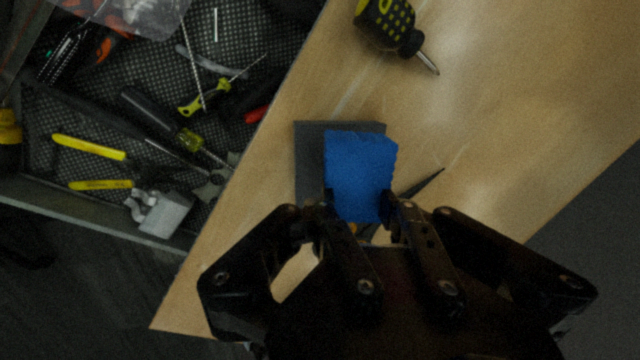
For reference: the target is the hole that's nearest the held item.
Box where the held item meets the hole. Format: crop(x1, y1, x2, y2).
crop(290, 70, 450, 230)
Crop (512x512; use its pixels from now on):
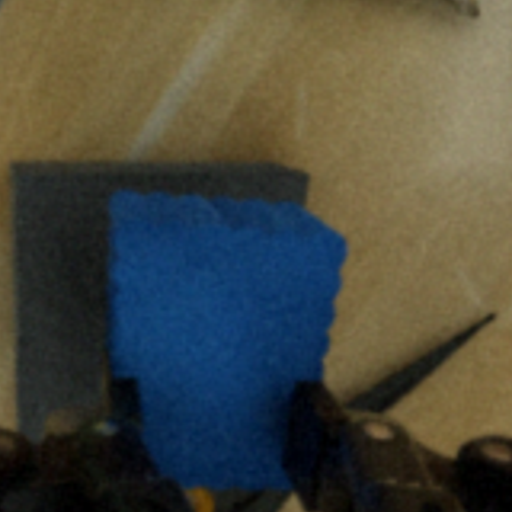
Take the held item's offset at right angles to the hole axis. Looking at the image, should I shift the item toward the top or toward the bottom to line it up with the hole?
Shift it toward the bottom of the image.
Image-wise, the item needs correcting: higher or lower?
Lower
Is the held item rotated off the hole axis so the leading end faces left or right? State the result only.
right
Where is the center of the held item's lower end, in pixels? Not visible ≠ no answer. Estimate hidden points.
(195, 317)
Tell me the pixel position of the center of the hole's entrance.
(182, 328)
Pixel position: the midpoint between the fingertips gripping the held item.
(198, 382)
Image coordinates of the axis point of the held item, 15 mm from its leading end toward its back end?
(205, 340)
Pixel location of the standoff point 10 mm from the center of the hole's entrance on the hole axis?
(192, 340)
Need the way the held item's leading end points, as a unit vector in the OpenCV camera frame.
[-0.01, -0.41, 0.91]
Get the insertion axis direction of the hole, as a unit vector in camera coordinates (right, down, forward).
[-0.18, -0.40, 0.90]
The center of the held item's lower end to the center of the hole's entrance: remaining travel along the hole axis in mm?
29.3 mm
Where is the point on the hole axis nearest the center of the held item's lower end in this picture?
(215, 368)
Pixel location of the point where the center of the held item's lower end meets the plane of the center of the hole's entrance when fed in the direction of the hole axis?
(163, 282)
